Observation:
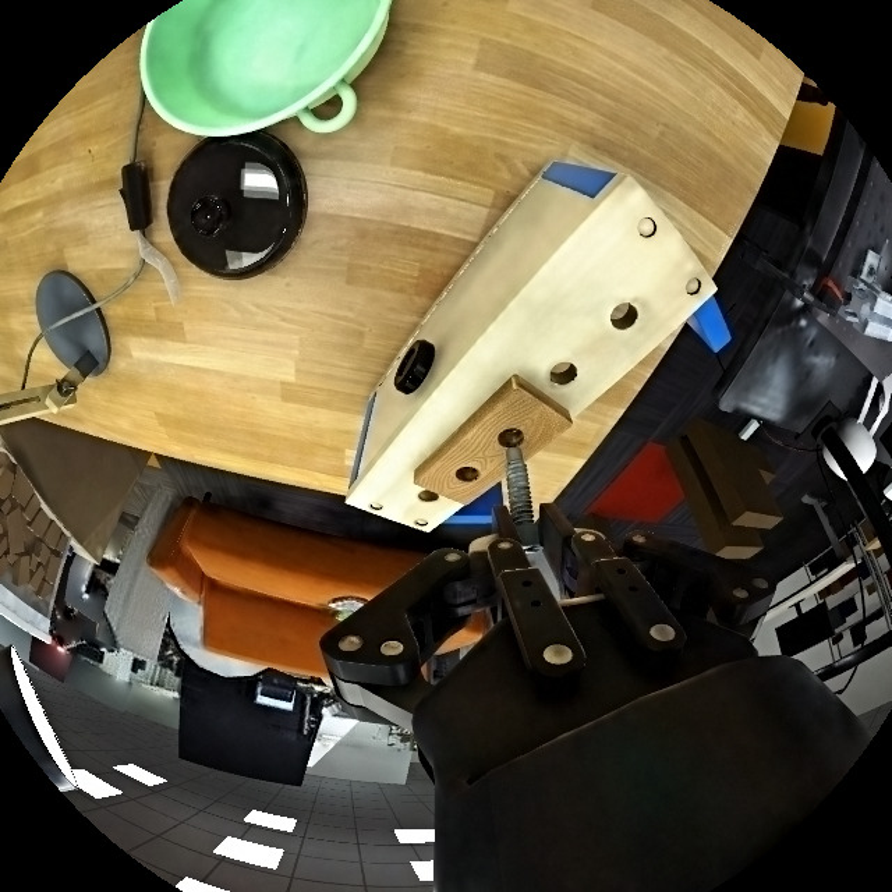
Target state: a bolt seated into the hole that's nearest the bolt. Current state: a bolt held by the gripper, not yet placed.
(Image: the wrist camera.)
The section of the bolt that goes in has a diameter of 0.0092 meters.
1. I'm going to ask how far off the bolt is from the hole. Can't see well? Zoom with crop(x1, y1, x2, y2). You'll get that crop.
crop(450, 390, 590, 530)
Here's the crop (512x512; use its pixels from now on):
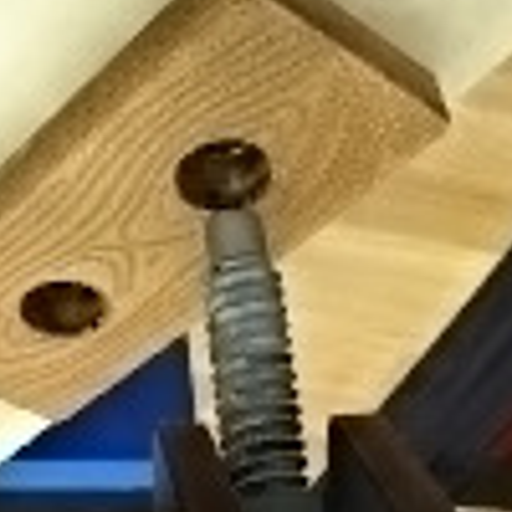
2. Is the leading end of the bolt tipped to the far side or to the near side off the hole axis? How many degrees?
13.4° to the near side
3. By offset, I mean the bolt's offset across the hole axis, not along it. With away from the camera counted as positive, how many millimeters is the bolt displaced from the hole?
6.7 mm
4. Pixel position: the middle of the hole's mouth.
x=223, y=175
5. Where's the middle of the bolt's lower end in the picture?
x=232, y=220
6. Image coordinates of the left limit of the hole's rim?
x=176, y=183
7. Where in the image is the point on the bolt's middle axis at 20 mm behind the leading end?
x=250, y=351
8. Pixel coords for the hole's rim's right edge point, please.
x=271, y=168
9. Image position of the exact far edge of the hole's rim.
x=228, y=207
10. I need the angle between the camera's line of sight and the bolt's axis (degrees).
61.9
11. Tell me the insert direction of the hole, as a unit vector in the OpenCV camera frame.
[0.01, -0.73, 0.68]
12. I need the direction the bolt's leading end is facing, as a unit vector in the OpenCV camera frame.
[-0.03, -0.87, 0.50]
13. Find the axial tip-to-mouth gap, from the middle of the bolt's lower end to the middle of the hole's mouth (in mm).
2.5
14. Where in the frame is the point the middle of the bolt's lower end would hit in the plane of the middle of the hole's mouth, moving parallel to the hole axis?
x=230, y=207
